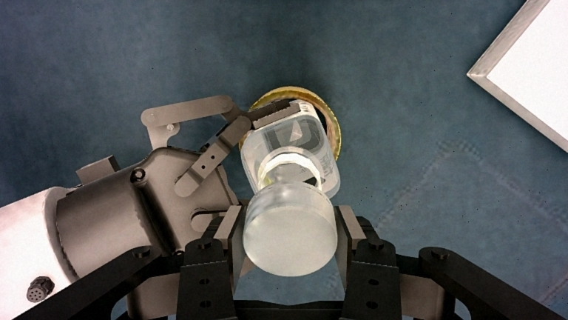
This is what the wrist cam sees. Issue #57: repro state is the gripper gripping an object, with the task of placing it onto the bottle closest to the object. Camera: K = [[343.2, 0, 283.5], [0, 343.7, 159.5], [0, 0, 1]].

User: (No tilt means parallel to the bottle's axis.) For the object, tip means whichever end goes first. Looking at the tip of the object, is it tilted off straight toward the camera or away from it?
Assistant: Toward
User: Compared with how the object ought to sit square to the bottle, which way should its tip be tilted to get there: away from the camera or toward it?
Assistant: Away from the camera
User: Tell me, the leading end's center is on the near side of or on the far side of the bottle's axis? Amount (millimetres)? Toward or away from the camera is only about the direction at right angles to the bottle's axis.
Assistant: Far side, 3 mm
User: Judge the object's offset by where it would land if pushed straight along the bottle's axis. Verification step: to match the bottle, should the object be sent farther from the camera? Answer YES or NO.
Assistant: NO
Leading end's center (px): (290, 217)
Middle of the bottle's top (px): (289, 191)
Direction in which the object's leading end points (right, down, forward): [0.02, -0.48, 0.87]
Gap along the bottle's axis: 27 mm
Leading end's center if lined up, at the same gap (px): (289, 211)
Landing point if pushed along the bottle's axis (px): (290, 195)
